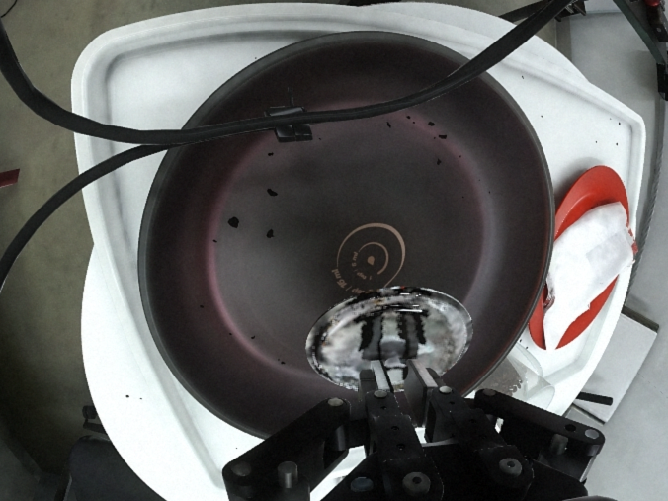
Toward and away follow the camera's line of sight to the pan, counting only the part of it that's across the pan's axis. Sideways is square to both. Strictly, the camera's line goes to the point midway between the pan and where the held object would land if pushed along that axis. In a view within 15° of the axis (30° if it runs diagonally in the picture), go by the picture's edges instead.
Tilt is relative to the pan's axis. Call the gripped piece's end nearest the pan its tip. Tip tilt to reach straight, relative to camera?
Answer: 4° away from the camera.
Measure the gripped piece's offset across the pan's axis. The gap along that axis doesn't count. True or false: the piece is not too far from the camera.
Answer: False
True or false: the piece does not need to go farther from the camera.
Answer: True
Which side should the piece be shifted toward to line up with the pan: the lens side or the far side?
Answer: the lens side
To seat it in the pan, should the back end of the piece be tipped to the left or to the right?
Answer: right
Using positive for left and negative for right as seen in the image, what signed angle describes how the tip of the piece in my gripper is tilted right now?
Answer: -22°
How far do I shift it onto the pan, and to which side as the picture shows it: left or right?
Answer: 25.6 mm to the right
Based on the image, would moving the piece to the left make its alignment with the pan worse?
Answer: Yes
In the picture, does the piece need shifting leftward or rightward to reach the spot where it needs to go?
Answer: It needs shifting rightward.
